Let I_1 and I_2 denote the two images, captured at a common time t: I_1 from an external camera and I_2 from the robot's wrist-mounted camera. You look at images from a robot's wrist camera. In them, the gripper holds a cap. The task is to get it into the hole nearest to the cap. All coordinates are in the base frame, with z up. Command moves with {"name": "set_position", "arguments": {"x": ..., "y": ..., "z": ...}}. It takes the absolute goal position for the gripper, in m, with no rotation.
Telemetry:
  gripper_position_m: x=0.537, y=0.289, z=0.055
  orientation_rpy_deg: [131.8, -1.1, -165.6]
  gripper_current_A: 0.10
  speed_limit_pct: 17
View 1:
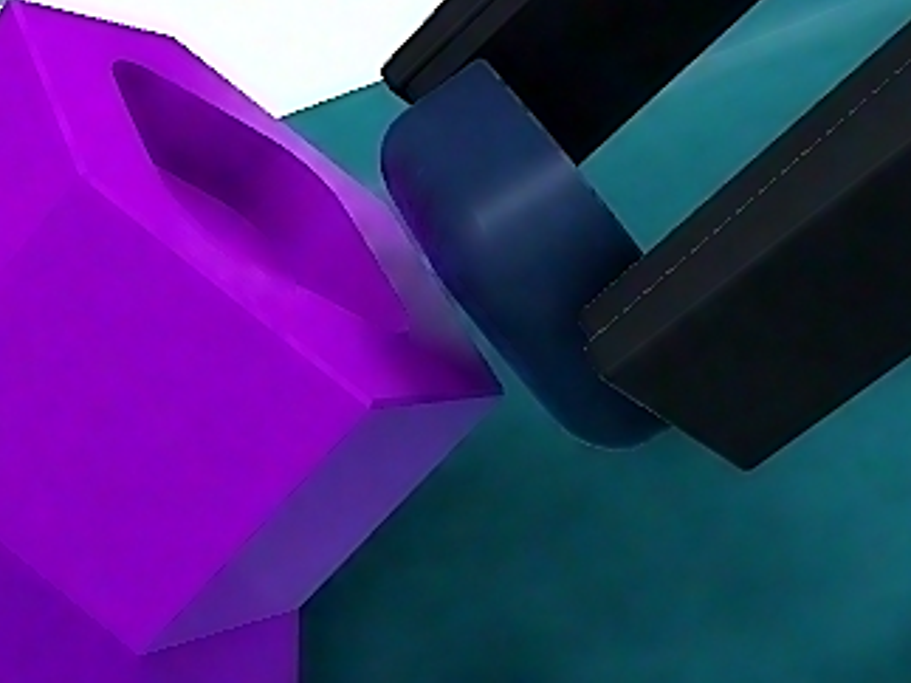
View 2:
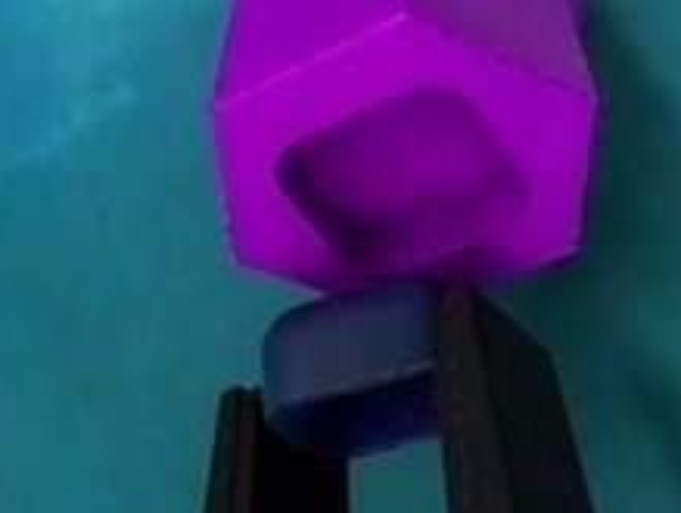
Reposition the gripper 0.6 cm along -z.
{"name": "set_position", "arguments": {"x": 0.537, "y": 0.289, "z": 0.049}}
